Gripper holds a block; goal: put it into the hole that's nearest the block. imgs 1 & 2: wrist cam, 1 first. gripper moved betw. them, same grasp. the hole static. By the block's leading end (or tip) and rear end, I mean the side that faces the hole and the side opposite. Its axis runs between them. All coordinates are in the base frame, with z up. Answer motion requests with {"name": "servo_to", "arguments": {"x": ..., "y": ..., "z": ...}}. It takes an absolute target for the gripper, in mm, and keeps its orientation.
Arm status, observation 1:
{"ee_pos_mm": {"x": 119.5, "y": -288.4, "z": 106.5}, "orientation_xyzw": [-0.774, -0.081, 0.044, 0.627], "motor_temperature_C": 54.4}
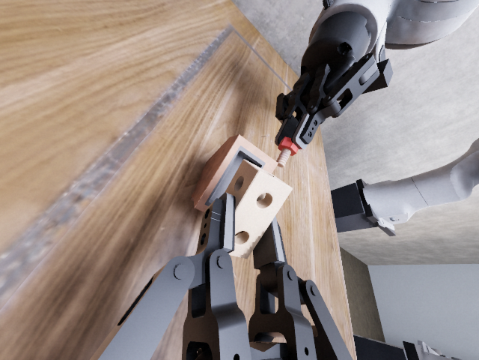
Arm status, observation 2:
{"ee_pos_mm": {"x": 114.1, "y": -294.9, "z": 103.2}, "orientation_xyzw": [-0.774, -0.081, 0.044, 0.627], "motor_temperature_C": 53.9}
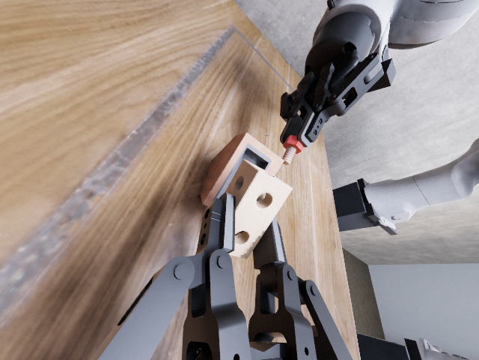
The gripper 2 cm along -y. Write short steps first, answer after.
Now at {"x": 114.1, "y": -294.9, "z": 103.2}
Move by {"x": 0.0, "y": -20.0, "z": 0.0}
x: 114.1 + 0.0 = 114.1
y: -294.9 - 20.0 = -314.9
z: 103.2 + 0.0 = 103.2
Answer: {"name": "servo_to", "arguments": {"x": 114.1, "y": -314.9, "z": 103.2}}
